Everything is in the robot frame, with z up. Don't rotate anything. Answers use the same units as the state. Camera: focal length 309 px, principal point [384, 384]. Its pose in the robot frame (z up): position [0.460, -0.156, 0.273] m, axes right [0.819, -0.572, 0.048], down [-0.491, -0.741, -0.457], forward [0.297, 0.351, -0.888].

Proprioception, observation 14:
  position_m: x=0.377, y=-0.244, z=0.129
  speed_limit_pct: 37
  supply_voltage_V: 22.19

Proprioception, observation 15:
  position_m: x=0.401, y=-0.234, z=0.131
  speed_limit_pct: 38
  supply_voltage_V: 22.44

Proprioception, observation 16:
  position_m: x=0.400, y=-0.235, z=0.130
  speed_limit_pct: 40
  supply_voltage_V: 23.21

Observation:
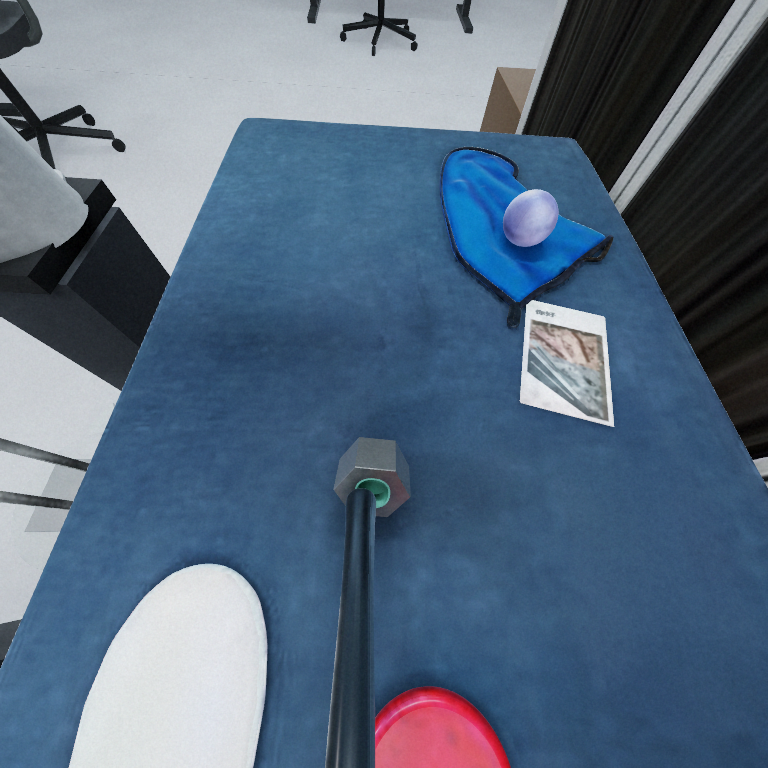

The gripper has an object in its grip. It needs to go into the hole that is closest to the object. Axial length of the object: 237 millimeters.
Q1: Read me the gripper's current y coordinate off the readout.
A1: -0.235 m
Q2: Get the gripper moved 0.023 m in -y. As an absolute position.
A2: x=0.400, y=-0.258, z=0.130
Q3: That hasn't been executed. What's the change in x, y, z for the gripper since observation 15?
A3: x=-0.001, y=-0.001, z=-0.001
